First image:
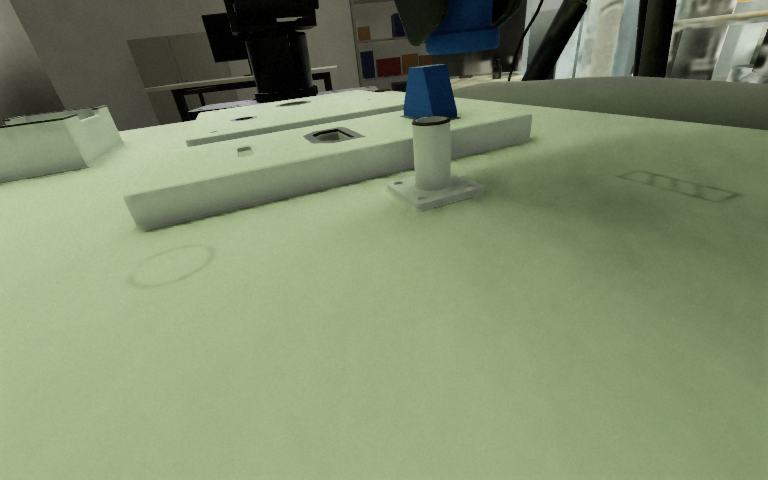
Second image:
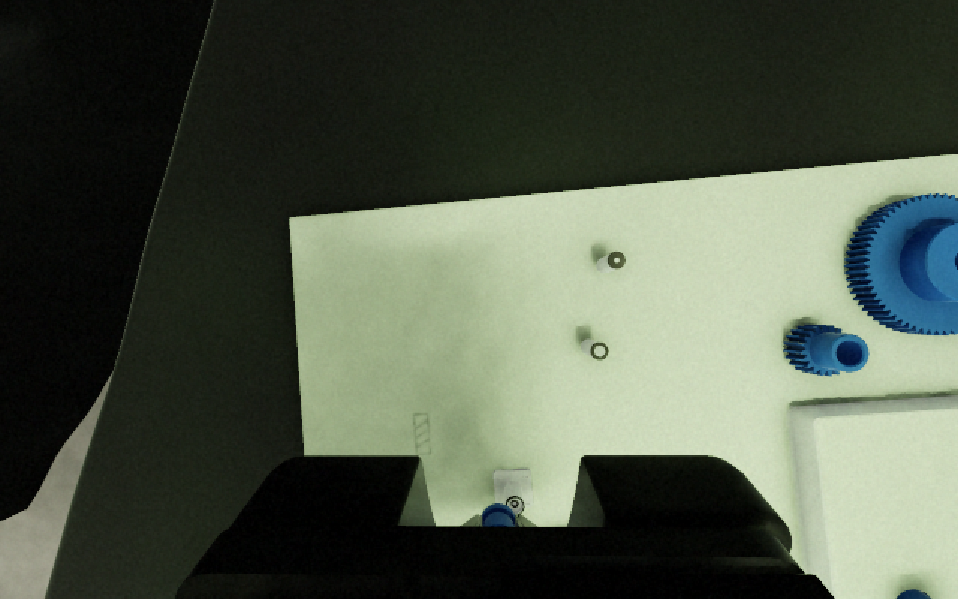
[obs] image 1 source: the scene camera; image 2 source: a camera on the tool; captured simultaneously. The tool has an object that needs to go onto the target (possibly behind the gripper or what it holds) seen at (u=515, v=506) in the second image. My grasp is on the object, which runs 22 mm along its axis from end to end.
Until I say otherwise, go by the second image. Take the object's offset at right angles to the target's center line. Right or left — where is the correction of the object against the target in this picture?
Right
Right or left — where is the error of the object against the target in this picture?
Left
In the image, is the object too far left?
Yes
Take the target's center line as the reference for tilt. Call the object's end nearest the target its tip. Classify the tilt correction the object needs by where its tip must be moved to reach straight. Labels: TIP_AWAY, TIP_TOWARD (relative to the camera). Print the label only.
TIP_TOWARD
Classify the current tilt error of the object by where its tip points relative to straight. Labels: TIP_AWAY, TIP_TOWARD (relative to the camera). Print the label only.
TIP_AWAY
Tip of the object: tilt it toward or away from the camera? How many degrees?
Toward, 2°
